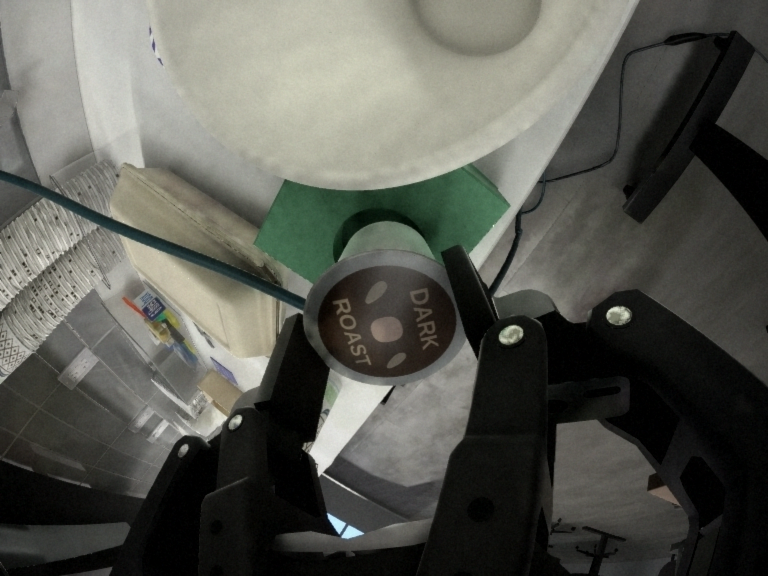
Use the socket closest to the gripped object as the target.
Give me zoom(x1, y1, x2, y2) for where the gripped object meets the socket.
zoom(290, 160, 490, 360)
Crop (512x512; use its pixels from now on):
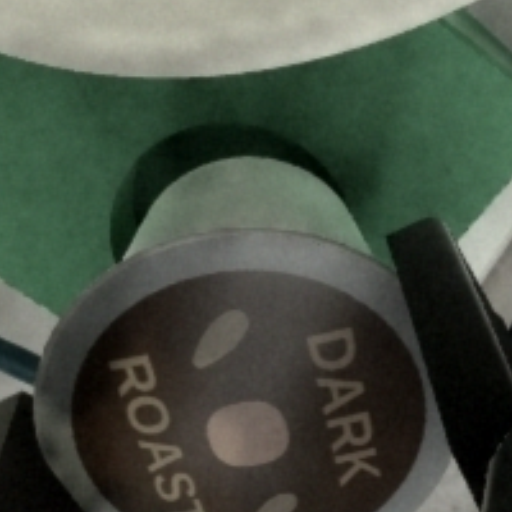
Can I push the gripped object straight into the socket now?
Not yet. Swing the gripped object's rear end 7.0 deg to the left, pivoting on its leading end. Shift the gripped object 4.1 mm to the left and 1.4 mm further from the camera. Then guide it straight in.
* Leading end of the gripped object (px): (248,263)
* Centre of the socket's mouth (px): (229,242)
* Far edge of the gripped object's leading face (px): (217,356)
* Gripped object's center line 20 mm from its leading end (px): (247,326)
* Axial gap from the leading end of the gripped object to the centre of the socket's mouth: 8.3 mm
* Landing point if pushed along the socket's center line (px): (254,243)
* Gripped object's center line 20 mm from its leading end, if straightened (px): (230,323)
